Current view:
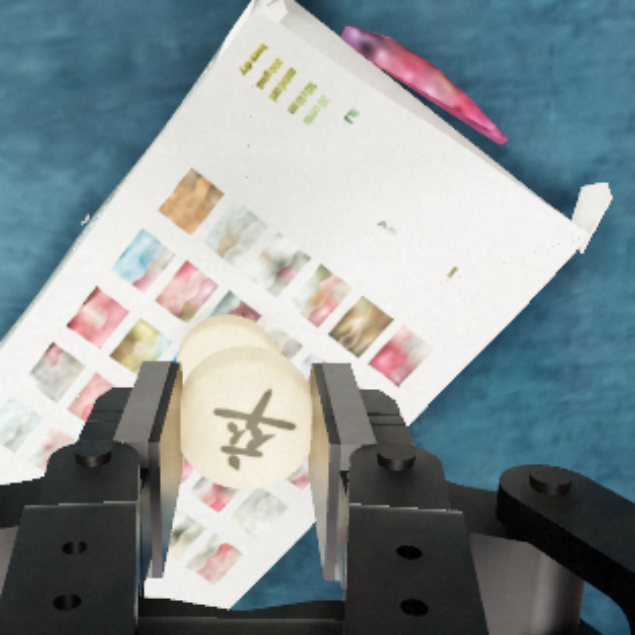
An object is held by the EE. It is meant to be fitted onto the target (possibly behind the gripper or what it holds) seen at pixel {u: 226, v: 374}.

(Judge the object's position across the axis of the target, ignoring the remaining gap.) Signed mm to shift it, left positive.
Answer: 4.5 mm
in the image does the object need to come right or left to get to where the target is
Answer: left
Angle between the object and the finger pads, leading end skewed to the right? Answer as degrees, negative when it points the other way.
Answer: 0
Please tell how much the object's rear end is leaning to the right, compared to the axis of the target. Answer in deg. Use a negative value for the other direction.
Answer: 0
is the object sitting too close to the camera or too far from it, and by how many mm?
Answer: too close to the camera, 12.5 mm
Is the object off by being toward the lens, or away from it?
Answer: Toward the lens, 12.5 mm.
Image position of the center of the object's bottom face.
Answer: [246, 406]
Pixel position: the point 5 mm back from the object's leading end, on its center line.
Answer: [245, 417]
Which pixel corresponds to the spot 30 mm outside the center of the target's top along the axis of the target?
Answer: [222, 424]
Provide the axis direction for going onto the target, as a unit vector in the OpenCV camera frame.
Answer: [0.03, -0.33, 0.94]
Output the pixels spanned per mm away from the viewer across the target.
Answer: 3.8
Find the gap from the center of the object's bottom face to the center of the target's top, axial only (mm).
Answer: 49.4 mm
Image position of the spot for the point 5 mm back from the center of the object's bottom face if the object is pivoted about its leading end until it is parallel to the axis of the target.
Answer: [245, 417]
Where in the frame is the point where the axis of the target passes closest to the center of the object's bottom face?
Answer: [218, 465]
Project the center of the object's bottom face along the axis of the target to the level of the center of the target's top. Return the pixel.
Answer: [248, 326]
